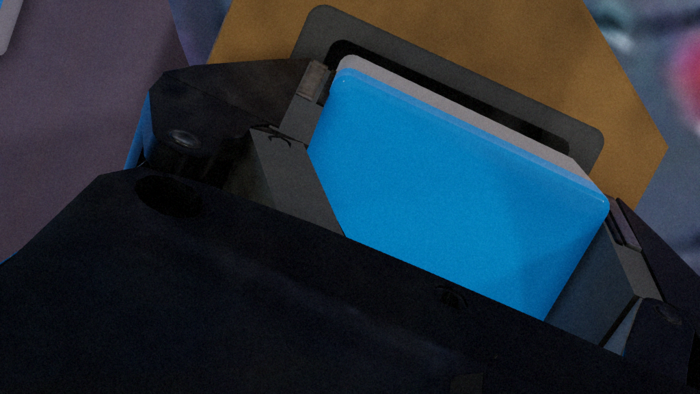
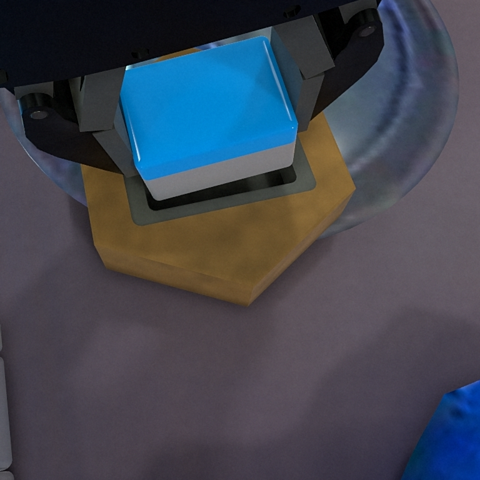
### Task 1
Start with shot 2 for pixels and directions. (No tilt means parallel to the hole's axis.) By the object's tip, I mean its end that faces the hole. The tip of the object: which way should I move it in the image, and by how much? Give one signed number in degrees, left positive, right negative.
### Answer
7°
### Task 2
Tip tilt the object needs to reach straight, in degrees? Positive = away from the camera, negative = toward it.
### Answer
-7°
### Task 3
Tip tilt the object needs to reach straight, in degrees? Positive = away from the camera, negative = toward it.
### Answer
-7°
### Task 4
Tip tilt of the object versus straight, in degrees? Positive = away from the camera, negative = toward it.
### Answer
+7°
